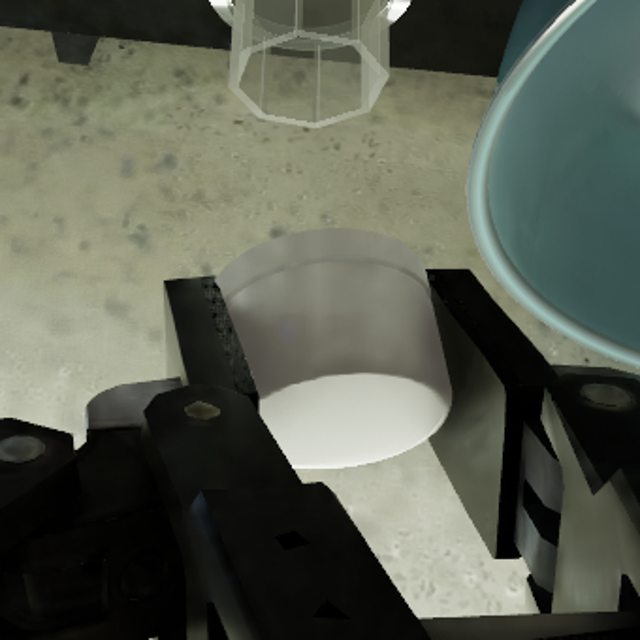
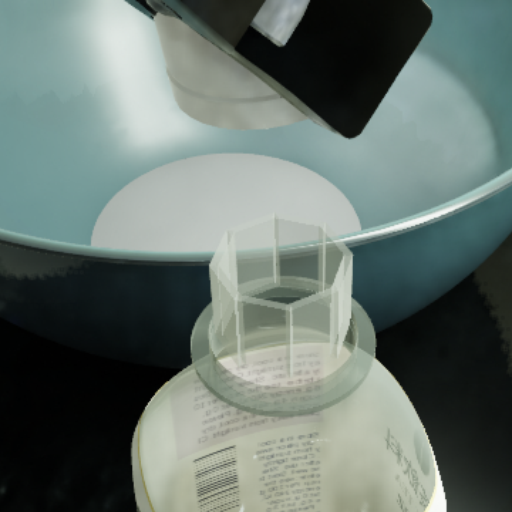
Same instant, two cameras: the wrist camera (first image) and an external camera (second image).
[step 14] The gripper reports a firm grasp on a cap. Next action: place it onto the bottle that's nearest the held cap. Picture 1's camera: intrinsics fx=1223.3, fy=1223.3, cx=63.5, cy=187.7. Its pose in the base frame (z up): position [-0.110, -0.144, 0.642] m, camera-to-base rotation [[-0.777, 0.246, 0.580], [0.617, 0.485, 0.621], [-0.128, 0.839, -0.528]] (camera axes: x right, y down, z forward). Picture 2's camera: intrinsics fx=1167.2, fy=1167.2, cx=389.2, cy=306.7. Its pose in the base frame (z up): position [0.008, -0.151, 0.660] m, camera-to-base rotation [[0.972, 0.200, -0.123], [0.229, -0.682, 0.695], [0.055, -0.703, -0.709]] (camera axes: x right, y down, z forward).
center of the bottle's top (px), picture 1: (306, 81)
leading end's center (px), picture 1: (316, 291)
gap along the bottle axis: 35.4 mm
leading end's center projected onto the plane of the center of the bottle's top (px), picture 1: (320, 83)
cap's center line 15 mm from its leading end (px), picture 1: (333, 388)
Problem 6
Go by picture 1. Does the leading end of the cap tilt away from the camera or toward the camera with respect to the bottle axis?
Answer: away
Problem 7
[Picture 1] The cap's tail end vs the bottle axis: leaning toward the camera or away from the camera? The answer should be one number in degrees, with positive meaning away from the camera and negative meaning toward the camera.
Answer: -5
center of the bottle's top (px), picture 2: (281, 259)
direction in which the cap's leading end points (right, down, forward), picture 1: [-0.02, -0.78, 0.62]
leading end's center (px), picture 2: (271, 74)
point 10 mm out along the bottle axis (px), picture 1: (305, 135)
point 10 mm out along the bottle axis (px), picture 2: (280, 214)
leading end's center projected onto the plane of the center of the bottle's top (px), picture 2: (275, 252)
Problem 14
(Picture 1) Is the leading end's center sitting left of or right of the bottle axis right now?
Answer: right
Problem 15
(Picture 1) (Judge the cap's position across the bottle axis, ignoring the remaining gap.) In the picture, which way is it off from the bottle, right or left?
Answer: right
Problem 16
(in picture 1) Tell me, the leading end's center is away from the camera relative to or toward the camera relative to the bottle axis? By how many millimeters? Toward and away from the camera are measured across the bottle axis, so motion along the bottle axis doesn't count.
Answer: away, 0.5 mm
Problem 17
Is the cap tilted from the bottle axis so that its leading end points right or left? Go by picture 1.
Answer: left
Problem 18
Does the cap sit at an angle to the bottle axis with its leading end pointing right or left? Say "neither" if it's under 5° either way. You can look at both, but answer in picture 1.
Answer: left
